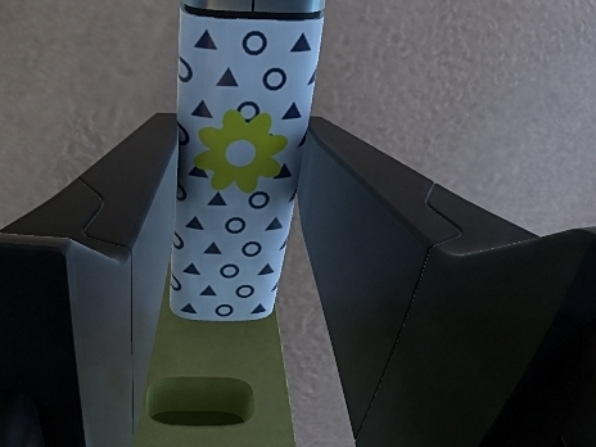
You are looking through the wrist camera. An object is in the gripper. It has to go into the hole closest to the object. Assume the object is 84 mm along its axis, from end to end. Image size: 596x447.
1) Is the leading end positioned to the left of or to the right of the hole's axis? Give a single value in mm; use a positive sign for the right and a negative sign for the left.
2.0

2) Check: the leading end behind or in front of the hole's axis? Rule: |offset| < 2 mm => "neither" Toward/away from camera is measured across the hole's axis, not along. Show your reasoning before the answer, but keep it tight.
Leading end at (221,302), hole at (200,400)
Gap along the axis ≈ 17.5 mm
Pushed straight in, it lands at (215,349)
Its miss has a component of 53.1 px away from the viewer
Scale that way ≈ 3.46 px/mm
Offset = 53.1 / 3.46 = 15.3 mm
Final answer: Behind

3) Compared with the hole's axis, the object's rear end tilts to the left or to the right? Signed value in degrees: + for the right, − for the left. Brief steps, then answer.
Leading end at (221,302)
50 mm back along its center line: (242,108)
If it were straight, that would be at (240,107)
The difference has a component of 2.5 px to the right
At about 5.85 px/mm, that's 2.5 / 5.85 = 0.4 mm
Its rear end leans asin(0.4 / 50) = 0° that way
Final answer: 0

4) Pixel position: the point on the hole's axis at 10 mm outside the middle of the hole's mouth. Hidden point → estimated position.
(203,377)

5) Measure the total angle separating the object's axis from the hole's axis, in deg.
0°
